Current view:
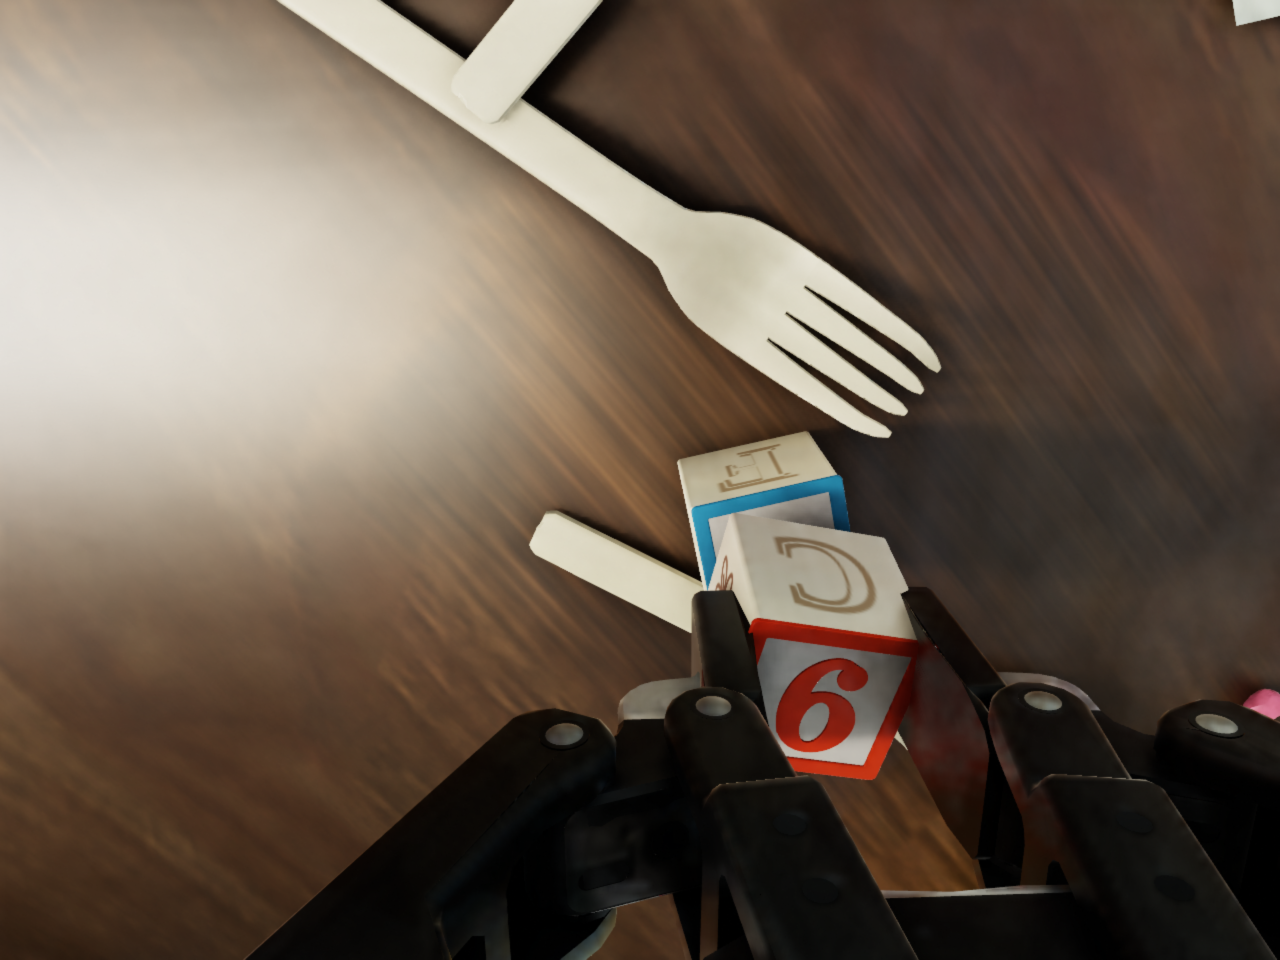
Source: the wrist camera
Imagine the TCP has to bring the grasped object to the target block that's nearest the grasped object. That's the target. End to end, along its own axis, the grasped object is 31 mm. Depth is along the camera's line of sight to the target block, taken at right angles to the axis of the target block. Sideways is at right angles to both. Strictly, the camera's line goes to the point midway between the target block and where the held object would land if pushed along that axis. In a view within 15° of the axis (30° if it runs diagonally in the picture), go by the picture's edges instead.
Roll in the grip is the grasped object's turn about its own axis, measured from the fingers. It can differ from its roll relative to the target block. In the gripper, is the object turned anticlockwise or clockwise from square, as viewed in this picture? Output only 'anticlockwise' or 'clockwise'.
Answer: clockwise
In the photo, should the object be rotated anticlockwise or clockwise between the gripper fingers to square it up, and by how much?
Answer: It should be rotated 11° anticlockwise between the fingers.
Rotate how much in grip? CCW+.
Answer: +11°
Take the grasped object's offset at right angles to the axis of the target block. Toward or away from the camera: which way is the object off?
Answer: Away from the camera
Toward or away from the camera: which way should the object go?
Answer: Toward the camera
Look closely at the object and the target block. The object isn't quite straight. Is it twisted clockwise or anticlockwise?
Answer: clockwise
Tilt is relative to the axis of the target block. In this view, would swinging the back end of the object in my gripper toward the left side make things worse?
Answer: Yes
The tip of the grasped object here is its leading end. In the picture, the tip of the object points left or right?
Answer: right
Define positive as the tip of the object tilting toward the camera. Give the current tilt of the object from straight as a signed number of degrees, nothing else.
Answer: 11
